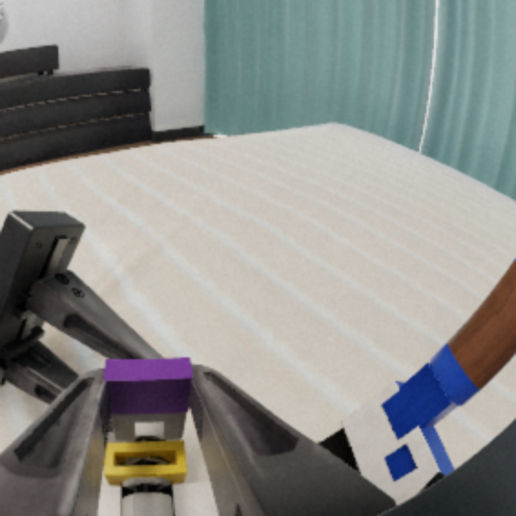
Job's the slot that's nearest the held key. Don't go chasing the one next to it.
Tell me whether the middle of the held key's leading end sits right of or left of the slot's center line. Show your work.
Bottom at [148, 439], slot at [145, 458]
Gap along the axis ≈ 13.8 mm
Pushed straight in, it lands at [149, 451]
Its miss has a component of 4.5 px right
Scale that way ≈ 2.54 px/mm
Offset = 4.5 / 2.54 = 1.8 mm
So: Right

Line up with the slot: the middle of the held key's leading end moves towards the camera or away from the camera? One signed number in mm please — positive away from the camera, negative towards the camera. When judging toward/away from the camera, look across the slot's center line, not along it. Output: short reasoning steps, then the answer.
Bottom at [148, 439], slot at [145, 458]
Gap along the axis ≈ 13.8 mm
Pushed straight in, it lands at [149, 451]
Its miss has a component of 7.4 px away from the camera
Scale that way ≈ 2.21 px/mm
Offset = 7.4 / 2.21 = 3.3 mm
So: -3.3

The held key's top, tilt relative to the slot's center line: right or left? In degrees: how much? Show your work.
Bottom at [148, 439]
30 mm back along its center line: [148, 394]
If it were straight, that would be at [147, 403]
The difference has a component of 1.4 px right
At about 3.39 px/mm, that's 1.4 / 3.39 = 0.4 mm
Its top leans asin(0.4 / 30) = 1° that way, so its bottom points left
So: Right, 1°

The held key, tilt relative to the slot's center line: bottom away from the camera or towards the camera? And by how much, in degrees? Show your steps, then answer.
Bottom at [148, 439]
30 mm back along its center line: [148, 394]
If it were straight, that would be at [147, 403]
The difference has a component of 8.6 px away from the camera
At about 2.83 px/mm, that's 8.6 / 2.83 = 3.0 mm
Its top leans asin(3.0 / 30) = 6° that way, so its bottom points towards the camera
So: Towards, 6°
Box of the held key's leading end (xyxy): [117, 434, 180, 442]
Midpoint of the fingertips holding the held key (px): [148, 383]
